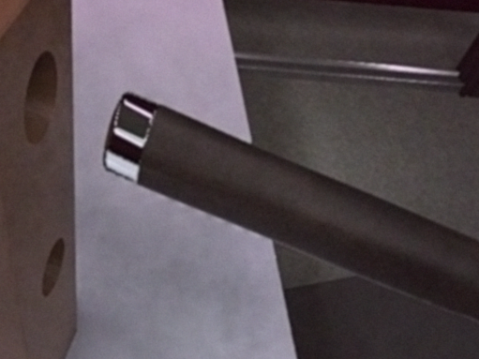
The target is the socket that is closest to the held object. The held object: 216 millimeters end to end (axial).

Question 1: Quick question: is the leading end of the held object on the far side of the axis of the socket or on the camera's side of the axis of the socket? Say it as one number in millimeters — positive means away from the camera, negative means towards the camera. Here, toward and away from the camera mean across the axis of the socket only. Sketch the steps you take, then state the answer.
Leading end at [113, 130], socket at [41, 99]
Gap along the axis ≈ 17.3 mm
Pushed straight in, it lands at [41, 107]
Its miss has a component of 2.1 px away from the camera
Scale that way ≈ 1.48 px/mm
Offset = 2.1 / 1.48 = 1.4 mm
=> 1.4
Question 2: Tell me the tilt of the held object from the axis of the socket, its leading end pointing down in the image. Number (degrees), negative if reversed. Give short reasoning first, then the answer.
Leading end at [113, 130]
50 mm back along its center line: [309, 206]
If it were straight, that would be at [315, 194]
The difference has a component of 12.7 px down in the image
At about 4.38 px/mm, that's 12.7 / 4.38 = 2.9 mm
Its back end leans asin(2.9 / 50) = 3° that way, so its leading end points up in the image
=> -3
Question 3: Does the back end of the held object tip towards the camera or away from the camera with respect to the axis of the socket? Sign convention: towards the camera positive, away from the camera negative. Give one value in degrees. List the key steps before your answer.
If it were straight, the held object would be seen about 78° from end-on
It's seen about 81° from end-on
Its back end leans 81 - 78 = 3° away from the camera, so its leading end points towards the camera
=> -3
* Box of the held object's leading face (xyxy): [99, 89, 126, 169]
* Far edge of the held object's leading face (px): [119, 132]
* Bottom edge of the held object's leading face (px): [101, 170]
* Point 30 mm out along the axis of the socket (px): [166, 139]
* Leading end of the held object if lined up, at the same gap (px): [113, 122]
